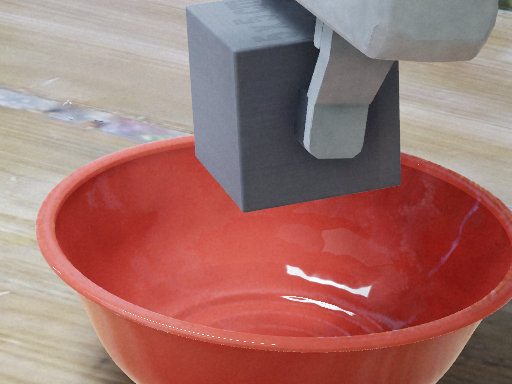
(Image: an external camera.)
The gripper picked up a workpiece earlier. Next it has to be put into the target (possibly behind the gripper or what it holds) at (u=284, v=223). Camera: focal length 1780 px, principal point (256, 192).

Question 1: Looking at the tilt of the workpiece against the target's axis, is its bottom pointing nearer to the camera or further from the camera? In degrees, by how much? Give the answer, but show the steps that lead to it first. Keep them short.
If it were straight, the workpiece would be seen about 67° from end-on
It's seen about 68° from end-on
Its top leans 68 - 67 = 1° further from the camera, so its bottom points nearer to the camera
=> nearer, 1 deg
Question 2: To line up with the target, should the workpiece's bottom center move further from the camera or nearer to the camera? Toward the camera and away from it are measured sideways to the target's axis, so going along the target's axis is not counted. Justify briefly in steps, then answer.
Bottom at (295, 171), target at (284, 223)
Gap along the axis ≈ 18.4 mm
Pushed straight in, it lands at (292, 221)
Its miss has a component of 2.4 px further from the camera
Scale that way ≈ 1.28 px/mm
Offset = 2.4 / 1.28 = 1.9 mm
=> nearer
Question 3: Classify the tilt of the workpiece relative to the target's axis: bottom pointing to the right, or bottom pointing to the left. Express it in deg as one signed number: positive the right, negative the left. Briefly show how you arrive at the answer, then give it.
Bottom at (295, 171)
50 mm back along its center line: (289, 25)
If it were straight, that would be at (305, 26)
The difference has a component of 16.5 px to the left
At about 3.15 px/mm, that's 16.5 / 3.15 = 5.2 mm
Its top leans asin(5.2 / 50) = 6° that way, so its bottom points to the right
=> 6
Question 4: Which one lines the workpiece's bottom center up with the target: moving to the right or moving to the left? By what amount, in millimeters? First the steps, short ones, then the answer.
Bottom at (295, 171), target at (284, 223)
Gap along the axis ≈ 18.4 mm
Pushed straight in, it lands at (292, 221)
Its miss has a component of 7.5 px to the right
Scale that way ≈ 3.01 px/mm
Offset = 7.5 / 3.01 = 2.5 mm
=> left, 2.5 mm
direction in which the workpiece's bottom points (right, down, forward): [0.05, 0.92, 0.38]
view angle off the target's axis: 65 deg
